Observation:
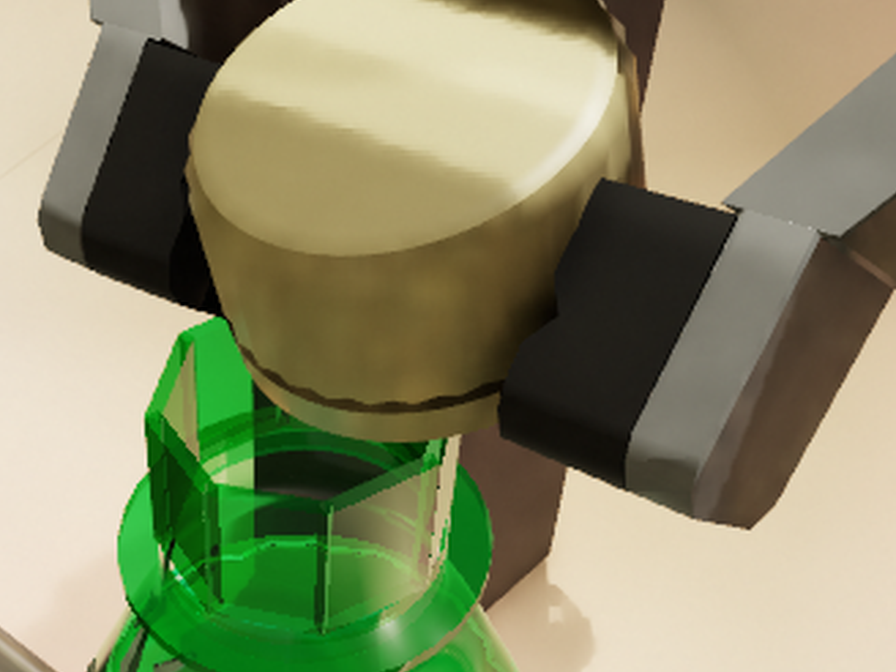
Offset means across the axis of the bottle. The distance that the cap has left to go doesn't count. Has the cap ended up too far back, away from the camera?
Yes
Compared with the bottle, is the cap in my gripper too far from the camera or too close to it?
It's too far from the camera.
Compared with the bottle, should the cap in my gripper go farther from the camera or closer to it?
It should go closer to the camera.
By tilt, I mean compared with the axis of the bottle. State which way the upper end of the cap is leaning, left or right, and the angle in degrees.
Left, 11 degrees
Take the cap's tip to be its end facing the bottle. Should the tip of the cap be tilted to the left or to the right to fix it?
The tip should be tilted to the left.
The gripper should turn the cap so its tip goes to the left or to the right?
So the tip goes to the left.
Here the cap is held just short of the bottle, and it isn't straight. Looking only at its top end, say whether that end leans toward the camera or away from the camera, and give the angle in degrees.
Toward the camera, 6°
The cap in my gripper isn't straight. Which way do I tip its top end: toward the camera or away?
Away from the camera.
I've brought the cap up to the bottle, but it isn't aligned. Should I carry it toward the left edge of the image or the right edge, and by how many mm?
The left edge, 9 mm
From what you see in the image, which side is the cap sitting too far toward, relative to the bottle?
The right
